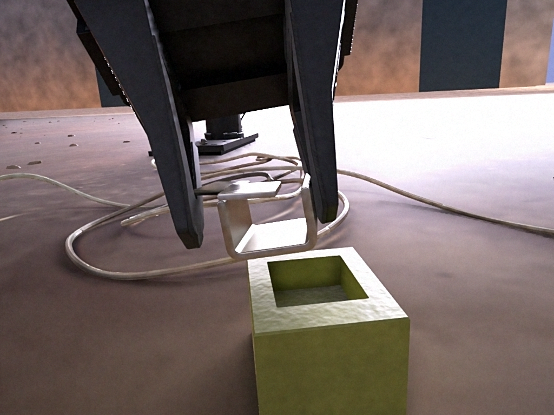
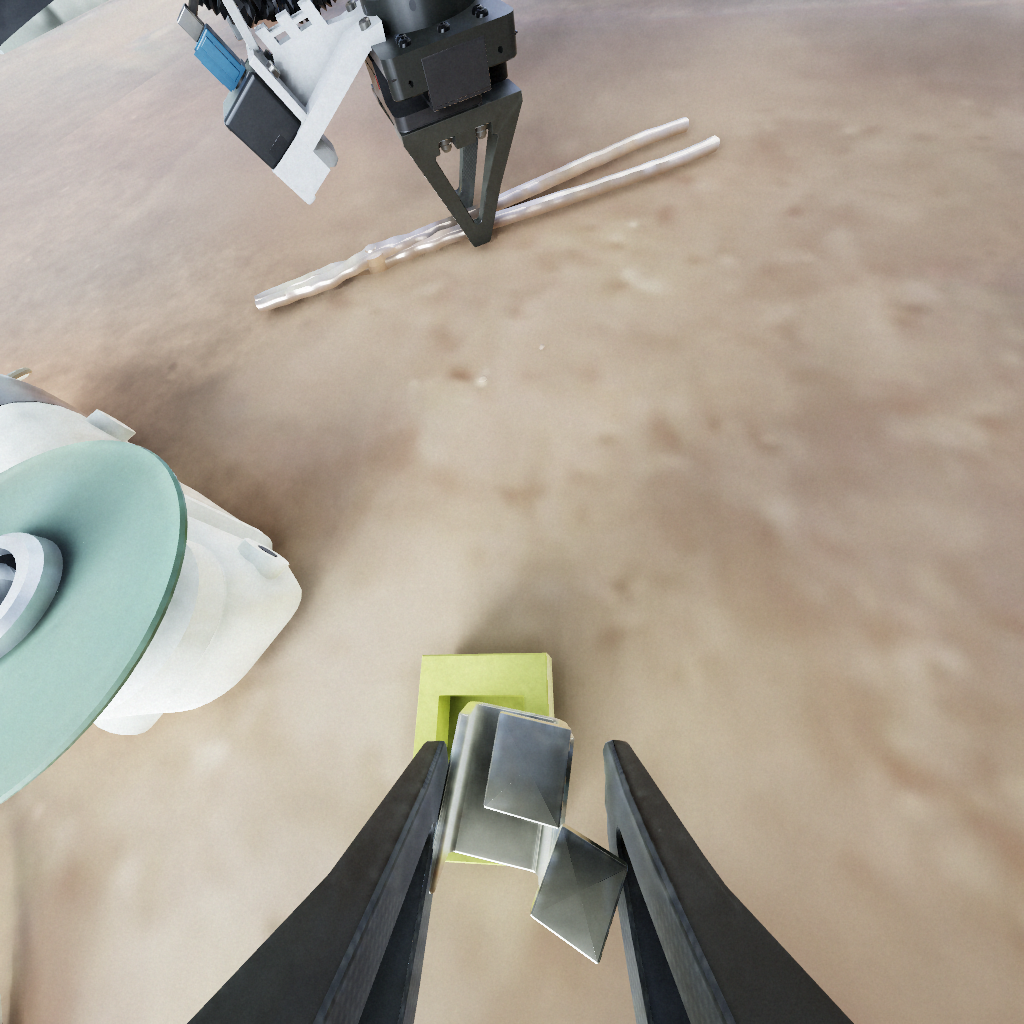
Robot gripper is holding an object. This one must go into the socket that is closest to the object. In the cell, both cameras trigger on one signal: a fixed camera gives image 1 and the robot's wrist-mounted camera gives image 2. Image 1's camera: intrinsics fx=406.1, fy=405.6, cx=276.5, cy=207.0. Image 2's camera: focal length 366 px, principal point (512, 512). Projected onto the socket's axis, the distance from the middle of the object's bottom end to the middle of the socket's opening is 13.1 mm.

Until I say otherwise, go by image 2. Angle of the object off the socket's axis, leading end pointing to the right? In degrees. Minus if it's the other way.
-7
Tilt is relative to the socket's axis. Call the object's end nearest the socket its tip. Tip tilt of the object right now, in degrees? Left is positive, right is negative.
+7°
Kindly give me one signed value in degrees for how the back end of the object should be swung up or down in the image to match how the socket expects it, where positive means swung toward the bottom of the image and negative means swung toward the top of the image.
-6°
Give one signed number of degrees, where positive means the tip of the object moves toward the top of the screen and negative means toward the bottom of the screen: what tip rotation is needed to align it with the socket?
-6
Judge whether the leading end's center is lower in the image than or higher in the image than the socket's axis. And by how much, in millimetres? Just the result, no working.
2.0 mm lower
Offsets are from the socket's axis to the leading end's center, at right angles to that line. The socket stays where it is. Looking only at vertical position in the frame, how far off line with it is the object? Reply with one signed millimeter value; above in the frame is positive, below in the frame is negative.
-2.0 mm
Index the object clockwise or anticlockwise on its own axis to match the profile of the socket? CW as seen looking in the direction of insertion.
Anticlockwise
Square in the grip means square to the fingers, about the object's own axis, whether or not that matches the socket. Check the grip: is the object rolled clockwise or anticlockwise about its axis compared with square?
Clockwise
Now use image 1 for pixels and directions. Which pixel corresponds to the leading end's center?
(278, 240)
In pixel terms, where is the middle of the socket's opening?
(312, 278)
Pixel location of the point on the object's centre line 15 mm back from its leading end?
(270, 194)
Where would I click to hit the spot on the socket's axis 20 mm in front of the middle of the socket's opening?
(310, 219)
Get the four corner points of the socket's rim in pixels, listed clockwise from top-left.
(266, 261), (340, 255), (369, 298), (276, 307)
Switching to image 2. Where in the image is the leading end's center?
(506, 779)
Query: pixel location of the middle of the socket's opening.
(479, 758)
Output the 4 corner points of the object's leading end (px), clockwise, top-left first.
(473, 699), (562, 719), (543, 869), (444, 844)
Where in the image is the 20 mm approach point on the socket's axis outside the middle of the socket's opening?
(460, 774)
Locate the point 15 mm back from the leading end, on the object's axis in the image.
(503, 805)
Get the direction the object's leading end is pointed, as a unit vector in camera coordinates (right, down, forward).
[0.03, 0.32, 0.95]
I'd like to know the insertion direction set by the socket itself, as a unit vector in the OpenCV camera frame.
[0.15, 0.41, 0.90]
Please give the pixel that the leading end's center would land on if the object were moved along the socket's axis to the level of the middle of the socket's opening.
(513, 767)
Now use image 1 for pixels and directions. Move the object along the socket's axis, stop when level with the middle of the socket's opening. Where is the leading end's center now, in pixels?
(280, 278)
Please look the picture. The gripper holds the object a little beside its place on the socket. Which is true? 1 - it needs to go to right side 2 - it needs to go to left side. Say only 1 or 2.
1
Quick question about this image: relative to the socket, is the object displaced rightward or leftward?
It's displaced leftward.
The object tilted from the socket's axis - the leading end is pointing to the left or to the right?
Right
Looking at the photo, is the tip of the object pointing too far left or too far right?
It's pointing too far right.
